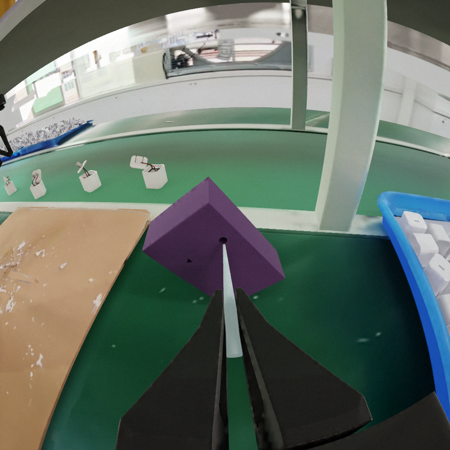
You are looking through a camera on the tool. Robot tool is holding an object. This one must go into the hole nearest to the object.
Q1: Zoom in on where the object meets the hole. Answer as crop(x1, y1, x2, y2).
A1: crop(160, 210, 260, 310)
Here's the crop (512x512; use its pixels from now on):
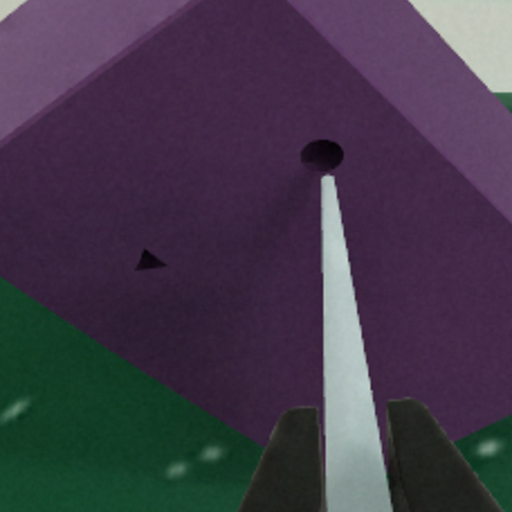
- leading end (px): (327, 179)
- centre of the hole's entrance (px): (321, 156)
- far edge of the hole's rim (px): (323, 171)
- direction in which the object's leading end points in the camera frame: [-0.07, -0.71, 0.70]
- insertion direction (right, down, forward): [-0.07, -0.63, 0.77]
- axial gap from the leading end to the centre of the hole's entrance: 4 mm
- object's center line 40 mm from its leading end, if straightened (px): (356, 475)
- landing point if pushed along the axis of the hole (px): (325, 158)
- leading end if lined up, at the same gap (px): (323, 176)
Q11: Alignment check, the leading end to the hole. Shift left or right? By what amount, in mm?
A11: 0 mm
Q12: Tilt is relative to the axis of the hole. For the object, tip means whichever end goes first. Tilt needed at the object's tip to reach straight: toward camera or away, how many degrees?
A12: Away, 6.7°
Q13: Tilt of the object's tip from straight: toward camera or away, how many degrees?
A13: Toward, 6.7°
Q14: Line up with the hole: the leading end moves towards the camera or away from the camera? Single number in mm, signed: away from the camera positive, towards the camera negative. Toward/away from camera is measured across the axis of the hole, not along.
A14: 0
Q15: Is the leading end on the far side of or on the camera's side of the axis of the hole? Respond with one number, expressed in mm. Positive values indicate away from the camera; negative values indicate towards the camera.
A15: 0
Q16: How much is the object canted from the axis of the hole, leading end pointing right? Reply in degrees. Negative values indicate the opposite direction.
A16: 0.0
